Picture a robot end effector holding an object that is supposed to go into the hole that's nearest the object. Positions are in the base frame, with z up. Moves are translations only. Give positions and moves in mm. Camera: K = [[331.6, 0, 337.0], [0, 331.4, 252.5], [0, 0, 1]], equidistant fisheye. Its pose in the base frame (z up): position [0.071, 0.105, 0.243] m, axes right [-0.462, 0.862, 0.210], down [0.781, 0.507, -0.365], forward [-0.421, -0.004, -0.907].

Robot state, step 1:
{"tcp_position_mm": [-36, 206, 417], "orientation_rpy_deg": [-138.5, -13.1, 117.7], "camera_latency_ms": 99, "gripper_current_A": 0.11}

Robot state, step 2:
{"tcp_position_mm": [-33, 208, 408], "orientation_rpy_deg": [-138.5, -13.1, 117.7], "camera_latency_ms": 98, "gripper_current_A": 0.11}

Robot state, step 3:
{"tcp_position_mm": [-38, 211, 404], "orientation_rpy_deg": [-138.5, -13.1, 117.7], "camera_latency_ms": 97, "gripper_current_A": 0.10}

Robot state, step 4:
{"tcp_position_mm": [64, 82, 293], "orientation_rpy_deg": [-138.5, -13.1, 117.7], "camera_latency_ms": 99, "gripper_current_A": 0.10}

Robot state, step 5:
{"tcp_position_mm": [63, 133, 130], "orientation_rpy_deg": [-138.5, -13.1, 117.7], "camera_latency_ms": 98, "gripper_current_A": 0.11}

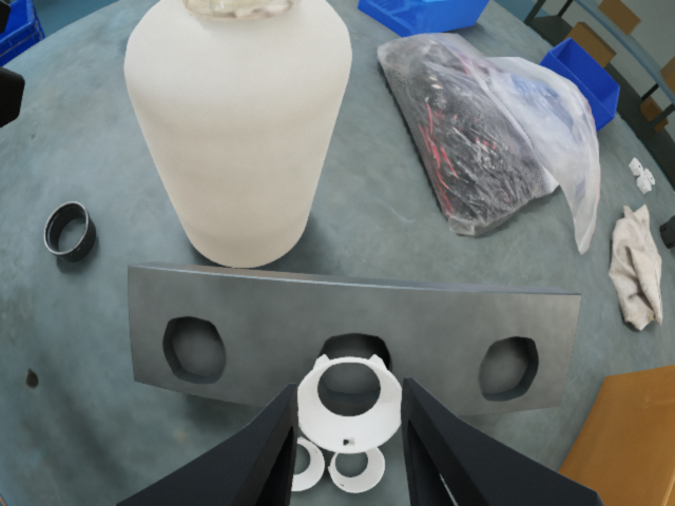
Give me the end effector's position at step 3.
[-38, 211, 404]

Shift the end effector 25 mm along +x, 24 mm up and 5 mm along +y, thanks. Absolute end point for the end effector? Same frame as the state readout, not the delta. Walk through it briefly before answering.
Now at [63, 133, 130]
Move by [25, 5, 24]
x: 63 + 25 = 88
y: 133 + 5 = 138
z: 130 + 24 = 154
Answer: [88, 138, 154]
